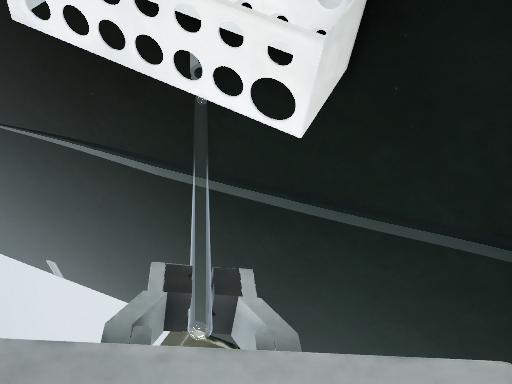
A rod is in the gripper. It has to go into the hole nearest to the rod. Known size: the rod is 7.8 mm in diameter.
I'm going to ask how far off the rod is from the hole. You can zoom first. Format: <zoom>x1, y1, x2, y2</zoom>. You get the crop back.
<zoom>160, 40, 260, 140</zoom>
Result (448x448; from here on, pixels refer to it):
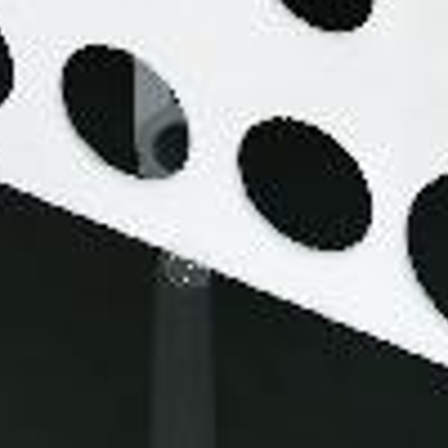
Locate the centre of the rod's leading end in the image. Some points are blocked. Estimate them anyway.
(183,261)
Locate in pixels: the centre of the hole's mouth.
(179,148)
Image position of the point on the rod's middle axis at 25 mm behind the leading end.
(183,331)
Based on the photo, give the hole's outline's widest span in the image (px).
53 px
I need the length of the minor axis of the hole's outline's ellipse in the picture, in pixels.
51 px
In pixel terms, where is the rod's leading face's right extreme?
(207,260)
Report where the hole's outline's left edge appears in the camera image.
(153,149)
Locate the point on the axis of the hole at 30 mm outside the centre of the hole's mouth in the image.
(183,211)
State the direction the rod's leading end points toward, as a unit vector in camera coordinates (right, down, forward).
[-0.09, -0.53, 0.84]
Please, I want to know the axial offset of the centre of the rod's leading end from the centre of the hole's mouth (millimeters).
51.1 mm
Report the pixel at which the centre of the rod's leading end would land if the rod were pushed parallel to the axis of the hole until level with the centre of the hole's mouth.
(176,147)
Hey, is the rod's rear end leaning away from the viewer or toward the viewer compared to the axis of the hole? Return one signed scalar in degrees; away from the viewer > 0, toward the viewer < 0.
1
